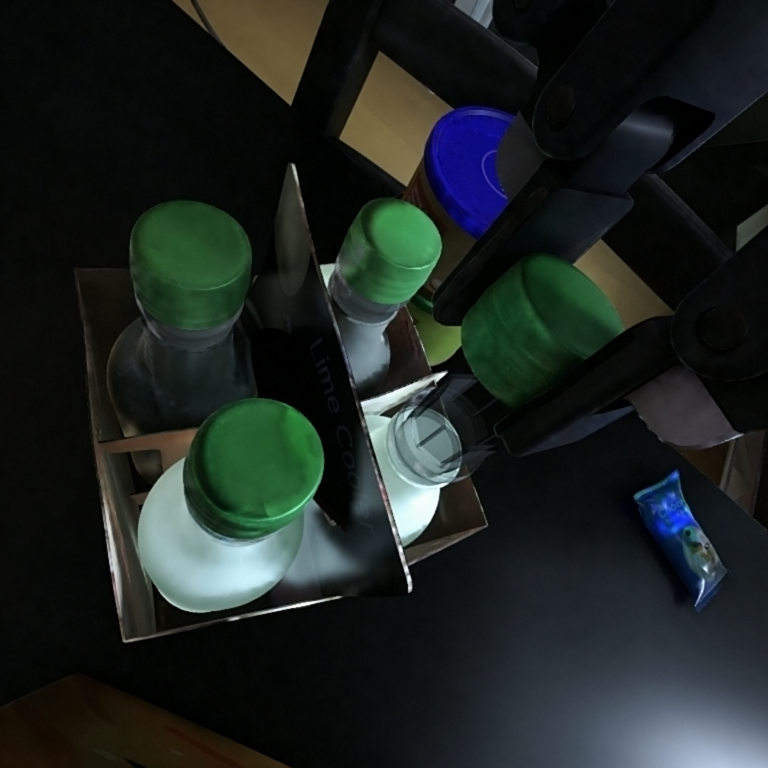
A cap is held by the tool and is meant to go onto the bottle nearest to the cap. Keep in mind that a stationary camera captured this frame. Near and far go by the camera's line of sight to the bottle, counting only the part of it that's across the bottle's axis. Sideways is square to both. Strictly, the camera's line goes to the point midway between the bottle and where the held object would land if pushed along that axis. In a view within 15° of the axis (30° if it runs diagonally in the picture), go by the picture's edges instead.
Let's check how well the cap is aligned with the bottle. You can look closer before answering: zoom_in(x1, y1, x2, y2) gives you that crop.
zoom_in(330, 160, 650, 480)
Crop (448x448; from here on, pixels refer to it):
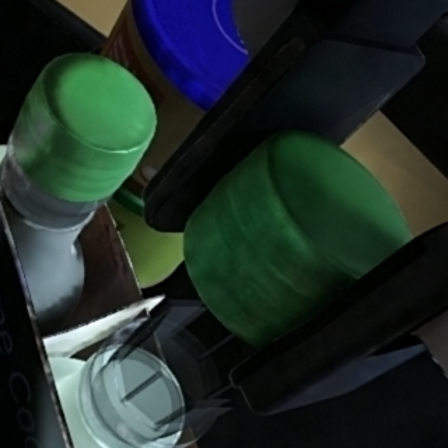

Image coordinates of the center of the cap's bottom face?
(252, 279)

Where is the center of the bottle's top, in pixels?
(201, 351)

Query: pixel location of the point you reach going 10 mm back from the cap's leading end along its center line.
(301, 237)

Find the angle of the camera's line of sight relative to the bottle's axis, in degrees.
39

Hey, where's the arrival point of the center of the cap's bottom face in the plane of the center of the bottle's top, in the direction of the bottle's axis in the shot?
(178, 337)

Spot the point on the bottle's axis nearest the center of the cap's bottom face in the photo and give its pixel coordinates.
(279, 296)

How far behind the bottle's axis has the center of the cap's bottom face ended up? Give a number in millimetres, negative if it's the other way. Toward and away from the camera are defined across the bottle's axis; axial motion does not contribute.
-2.1

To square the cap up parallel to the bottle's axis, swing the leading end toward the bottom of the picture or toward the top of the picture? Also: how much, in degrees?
2° up

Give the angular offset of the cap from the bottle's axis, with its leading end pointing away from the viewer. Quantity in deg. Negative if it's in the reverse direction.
-9

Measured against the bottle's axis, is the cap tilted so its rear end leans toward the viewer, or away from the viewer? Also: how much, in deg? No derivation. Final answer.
9° away
